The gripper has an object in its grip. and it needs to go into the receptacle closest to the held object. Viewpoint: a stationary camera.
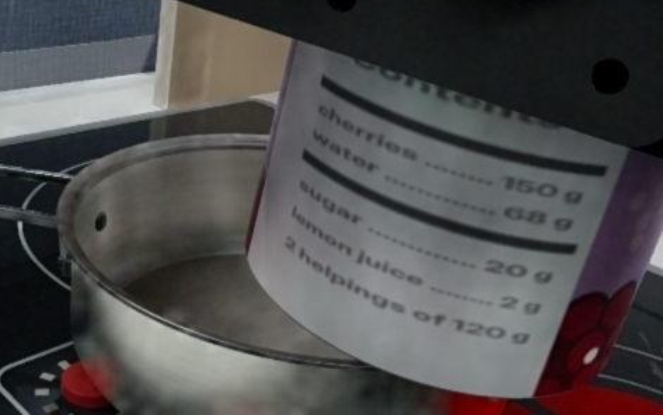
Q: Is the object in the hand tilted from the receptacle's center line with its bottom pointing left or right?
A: left
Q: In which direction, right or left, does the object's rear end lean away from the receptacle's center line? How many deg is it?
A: right, 5°
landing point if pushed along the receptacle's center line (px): [419, 294]
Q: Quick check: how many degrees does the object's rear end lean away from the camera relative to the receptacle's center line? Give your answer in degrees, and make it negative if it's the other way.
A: -1
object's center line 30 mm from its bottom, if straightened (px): [456, 119]
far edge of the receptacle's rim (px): [330, 146]
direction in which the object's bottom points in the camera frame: [-0.19, 0.91, 0.37]
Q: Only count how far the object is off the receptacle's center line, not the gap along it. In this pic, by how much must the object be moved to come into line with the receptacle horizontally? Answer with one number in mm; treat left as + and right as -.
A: +23.3 mm
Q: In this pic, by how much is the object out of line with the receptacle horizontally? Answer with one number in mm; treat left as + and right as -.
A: -23.3 mm
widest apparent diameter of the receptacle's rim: 482 px
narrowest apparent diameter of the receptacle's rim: 206 px
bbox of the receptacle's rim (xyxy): [68, 137, 546, 357]
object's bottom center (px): [422, 280]
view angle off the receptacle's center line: 65°
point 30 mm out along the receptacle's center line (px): [327, 80]
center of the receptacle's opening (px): [305, 222]
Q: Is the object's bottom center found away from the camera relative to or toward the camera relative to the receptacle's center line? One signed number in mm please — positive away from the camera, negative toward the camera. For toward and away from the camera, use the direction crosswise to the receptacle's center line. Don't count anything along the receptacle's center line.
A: -20.3
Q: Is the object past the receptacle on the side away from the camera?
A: No
